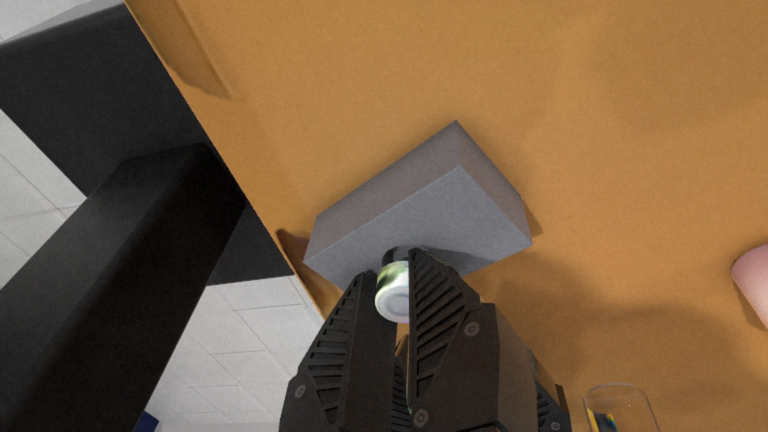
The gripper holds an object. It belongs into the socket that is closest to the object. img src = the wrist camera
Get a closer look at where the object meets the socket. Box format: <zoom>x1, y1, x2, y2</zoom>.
<zoom>340, 220, 460, 340</zoom>
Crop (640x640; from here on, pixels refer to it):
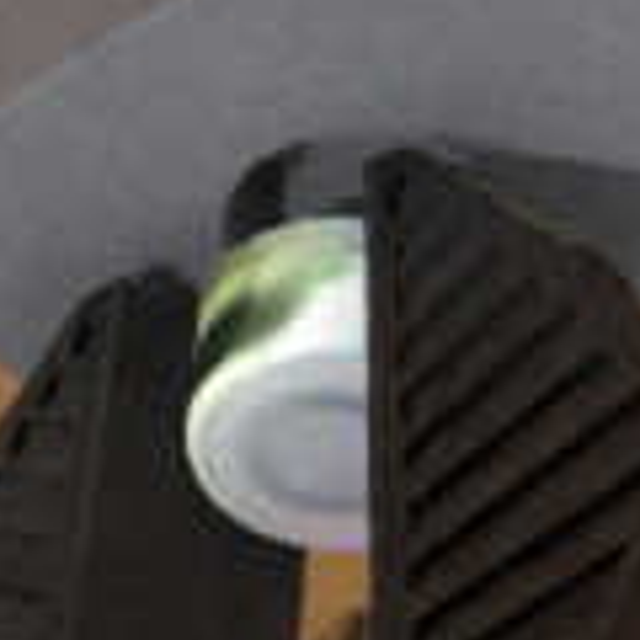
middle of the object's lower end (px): (344, 313)
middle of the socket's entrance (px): (372, 235)
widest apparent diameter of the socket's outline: 303 px
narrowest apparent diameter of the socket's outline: 198 px
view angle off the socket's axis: 49°
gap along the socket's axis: 2.9 mm
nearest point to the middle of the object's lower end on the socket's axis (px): (371, 263)
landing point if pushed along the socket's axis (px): (346, 285)
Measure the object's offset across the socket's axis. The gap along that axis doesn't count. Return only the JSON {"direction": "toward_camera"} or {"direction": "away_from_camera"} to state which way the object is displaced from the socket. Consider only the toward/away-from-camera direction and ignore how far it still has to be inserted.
{"direction": "away_from_camera"}
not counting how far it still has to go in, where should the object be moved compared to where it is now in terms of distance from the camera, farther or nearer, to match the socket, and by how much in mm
nearer, 6.4 mm
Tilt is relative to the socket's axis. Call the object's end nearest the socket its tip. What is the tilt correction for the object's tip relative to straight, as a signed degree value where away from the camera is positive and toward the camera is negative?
-6°
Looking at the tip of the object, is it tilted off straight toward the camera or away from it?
Away
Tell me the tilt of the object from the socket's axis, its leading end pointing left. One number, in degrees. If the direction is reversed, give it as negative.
1
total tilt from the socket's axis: 6°
